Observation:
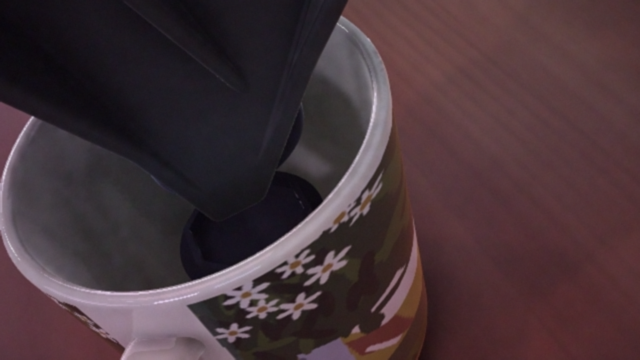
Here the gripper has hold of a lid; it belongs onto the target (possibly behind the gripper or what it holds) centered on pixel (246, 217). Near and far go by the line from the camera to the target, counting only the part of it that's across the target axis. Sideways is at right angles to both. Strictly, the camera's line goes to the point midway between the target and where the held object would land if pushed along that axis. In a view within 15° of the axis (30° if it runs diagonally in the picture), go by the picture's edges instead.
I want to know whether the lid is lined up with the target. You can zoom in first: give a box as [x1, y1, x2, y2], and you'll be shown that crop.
[70, 50, 350, 330]
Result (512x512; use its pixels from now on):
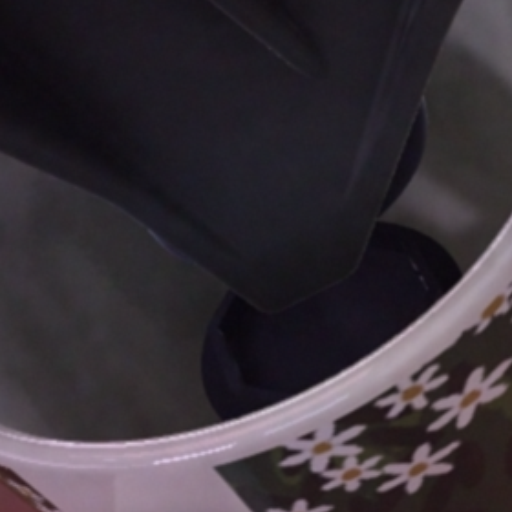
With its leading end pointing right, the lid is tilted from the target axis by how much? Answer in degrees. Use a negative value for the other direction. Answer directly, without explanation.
-1
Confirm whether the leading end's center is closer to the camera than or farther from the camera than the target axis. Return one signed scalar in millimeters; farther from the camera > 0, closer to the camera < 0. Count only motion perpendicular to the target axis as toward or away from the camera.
7.8
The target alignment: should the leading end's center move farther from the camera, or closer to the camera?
closer
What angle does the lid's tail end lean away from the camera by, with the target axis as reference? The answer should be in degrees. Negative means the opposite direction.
-1
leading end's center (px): (282, 153)
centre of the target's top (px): (321, 306)
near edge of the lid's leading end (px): (336, 248)
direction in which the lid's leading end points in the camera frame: [0.24, 0.64, 0.73]
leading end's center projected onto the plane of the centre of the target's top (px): (333, 249)
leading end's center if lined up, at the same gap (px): (268, 211)
